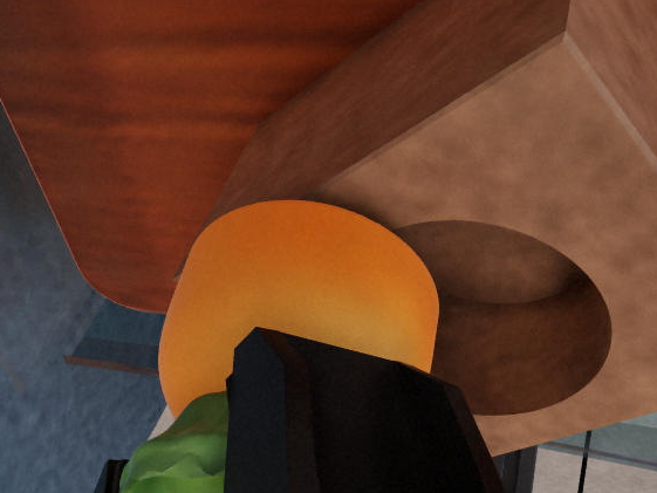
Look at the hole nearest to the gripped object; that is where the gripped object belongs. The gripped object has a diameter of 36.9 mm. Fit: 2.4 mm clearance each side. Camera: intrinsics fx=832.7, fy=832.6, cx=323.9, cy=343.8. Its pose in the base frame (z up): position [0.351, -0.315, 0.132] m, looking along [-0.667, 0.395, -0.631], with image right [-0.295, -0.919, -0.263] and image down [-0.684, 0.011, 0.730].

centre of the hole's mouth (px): [465, 328]
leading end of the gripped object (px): [312, 292]
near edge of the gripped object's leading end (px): [330, 197]
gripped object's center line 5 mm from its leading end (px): [306, 317]
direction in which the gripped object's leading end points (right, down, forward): [0.18, -0.75, 0.64]
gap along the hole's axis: 4.9 mm
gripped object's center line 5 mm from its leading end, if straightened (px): [303, 316]
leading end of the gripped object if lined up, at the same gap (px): [460, 352]
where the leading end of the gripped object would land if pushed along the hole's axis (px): [321, 270]
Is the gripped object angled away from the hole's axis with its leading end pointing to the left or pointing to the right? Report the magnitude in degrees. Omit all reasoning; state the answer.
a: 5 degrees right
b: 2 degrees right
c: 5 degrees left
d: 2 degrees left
c
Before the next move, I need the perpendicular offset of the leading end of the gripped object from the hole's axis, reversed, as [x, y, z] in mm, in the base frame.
[-13.1, -19.4, 0.0]
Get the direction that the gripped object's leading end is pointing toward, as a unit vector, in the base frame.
[0.03, 0.08, -1.00]
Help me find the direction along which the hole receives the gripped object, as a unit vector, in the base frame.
[0.00, 0.00, -1.00]
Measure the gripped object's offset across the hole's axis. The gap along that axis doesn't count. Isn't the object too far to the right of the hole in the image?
No
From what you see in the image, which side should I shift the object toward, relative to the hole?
The right
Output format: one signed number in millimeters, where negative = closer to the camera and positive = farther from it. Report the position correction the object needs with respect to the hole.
3.4
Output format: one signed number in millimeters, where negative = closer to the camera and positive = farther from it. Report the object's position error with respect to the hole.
-3.4
